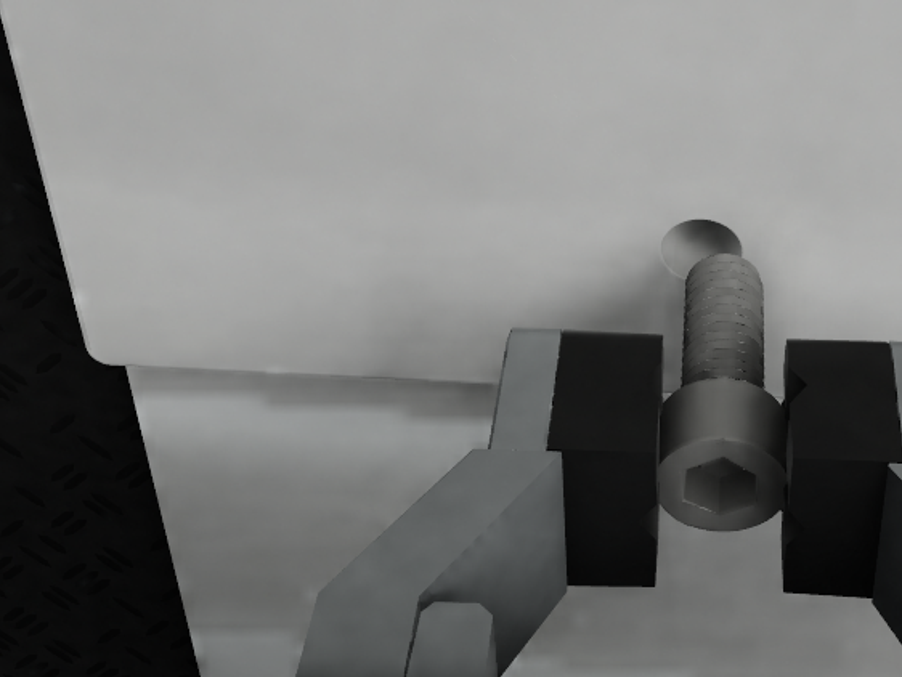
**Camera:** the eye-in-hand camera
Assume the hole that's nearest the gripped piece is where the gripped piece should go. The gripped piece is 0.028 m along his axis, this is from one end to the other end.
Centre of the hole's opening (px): (701,252)
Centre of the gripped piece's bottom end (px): (724,283)
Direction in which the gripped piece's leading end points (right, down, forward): [0.05, -0.57, 0.82]
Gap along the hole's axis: 9 mm
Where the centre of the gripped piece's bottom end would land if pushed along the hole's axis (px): (726,231)
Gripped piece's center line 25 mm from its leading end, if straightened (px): (717,457)
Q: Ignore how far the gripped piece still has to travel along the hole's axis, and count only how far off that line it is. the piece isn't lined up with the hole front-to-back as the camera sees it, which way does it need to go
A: back, away from the camera
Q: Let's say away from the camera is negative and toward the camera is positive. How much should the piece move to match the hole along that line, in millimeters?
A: -3 mm
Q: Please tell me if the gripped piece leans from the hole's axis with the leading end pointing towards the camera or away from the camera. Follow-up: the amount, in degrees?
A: Towards, 1°
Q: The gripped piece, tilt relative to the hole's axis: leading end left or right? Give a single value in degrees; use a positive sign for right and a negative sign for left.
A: -1
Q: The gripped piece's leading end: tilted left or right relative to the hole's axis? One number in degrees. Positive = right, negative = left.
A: -1
